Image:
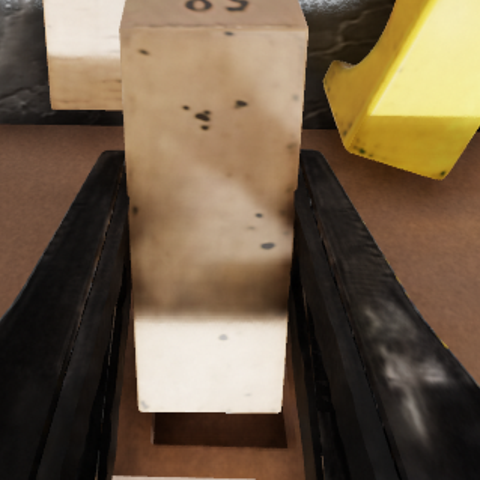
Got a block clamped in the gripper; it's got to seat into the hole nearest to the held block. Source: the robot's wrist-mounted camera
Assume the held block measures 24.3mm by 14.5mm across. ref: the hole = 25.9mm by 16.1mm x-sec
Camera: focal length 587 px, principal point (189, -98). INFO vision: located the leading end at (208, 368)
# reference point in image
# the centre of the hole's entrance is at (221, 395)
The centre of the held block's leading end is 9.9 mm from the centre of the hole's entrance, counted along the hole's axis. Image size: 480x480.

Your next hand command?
Shift the block 3 mm right and 2 mm away from the camera. Then push it straight in.
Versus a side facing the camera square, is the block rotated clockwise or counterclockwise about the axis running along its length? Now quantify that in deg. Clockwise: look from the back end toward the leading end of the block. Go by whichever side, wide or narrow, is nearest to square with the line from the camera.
2 deg counterclockwise
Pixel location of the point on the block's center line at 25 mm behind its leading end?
(209, 266)
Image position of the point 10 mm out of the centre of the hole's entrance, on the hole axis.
(223, 359)
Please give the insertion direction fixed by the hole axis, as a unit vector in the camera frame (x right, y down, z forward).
[-0.01, 0.94, 0.34]
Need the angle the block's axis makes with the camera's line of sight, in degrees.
32
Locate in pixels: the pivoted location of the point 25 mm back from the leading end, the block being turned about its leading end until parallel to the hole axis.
(211, 266)
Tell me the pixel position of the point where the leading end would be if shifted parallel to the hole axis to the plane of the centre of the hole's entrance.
(207, 404)
